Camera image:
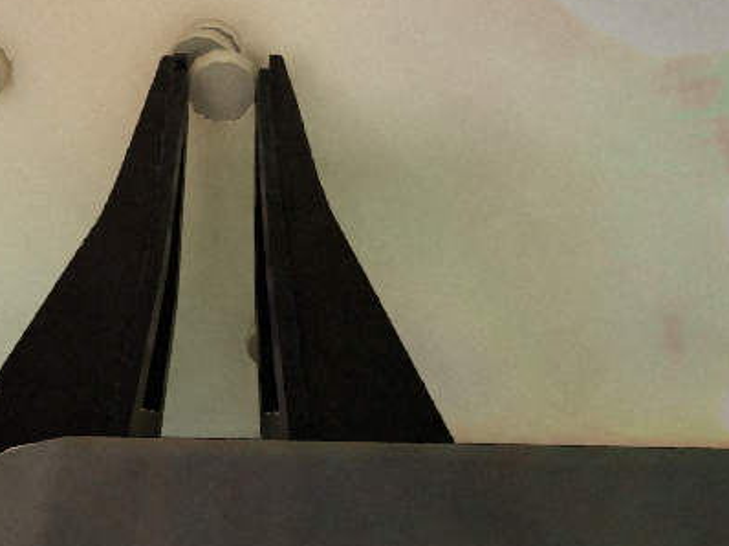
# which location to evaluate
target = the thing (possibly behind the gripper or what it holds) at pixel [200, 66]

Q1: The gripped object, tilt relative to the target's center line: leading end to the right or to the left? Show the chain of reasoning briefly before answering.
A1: Leading end at (222, 81)
10 mm back along its center line: (221, 105)
If it were straight, that would be at (217, 104)
The difference has a component of 4.5 px to the right
At about 4.92 px/mm, that's 4.5 / 4.92 = 0.9 mm
Its rear end leans asin(0.9 / 10) = 5° that way, so its leading end points to the left
Answer: left
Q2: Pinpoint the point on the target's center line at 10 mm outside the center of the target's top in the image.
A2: (193, 88)
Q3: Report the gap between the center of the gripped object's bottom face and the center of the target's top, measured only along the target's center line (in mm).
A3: 3.0
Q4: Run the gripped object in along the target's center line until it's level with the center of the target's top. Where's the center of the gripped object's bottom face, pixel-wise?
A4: (224, 75)
